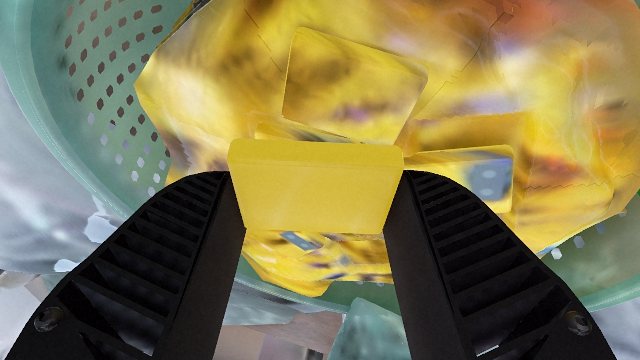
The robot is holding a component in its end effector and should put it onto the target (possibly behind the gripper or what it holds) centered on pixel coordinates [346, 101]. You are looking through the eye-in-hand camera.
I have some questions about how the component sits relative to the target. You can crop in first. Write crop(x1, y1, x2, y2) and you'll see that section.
crop(180, 0, 500, 320)
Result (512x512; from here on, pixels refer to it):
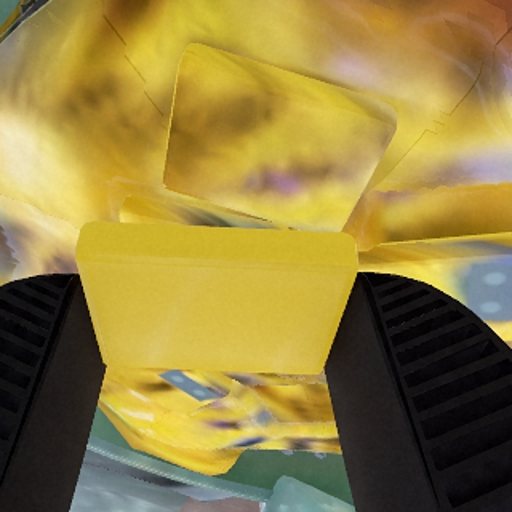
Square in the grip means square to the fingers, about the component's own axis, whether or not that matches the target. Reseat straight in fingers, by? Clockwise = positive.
-2°
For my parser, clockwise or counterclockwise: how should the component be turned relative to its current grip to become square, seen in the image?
counterclockwise
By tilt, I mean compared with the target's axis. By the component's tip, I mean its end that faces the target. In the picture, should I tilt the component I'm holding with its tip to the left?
No
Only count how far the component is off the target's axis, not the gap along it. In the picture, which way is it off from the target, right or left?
left
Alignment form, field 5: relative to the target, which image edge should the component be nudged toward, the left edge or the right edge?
Right edge
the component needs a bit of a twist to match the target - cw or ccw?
cw
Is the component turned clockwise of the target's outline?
No.
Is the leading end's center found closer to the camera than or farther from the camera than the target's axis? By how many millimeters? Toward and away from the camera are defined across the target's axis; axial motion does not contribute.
3.1 mm farther
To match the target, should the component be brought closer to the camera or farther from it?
Closer
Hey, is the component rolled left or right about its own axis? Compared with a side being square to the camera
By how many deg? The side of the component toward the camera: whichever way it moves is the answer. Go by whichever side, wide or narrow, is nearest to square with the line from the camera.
0 degrees
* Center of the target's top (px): [266, 162]
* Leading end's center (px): [216, 289]
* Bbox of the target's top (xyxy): [159, 57, 400, 243]
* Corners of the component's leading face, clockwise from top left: [78, 216], [357, 228], [320, 345], [107, 336]
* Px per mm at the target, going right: 5.2
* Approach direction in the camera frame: [0.22, -0.77, 0.60]
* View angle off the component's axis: 53 degrees
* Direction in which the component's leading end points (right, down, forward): [0.03, -0.80, 0.61]
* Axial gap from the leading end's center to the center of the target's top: 30.4 mm
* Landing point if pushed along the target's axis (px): [250, 170]
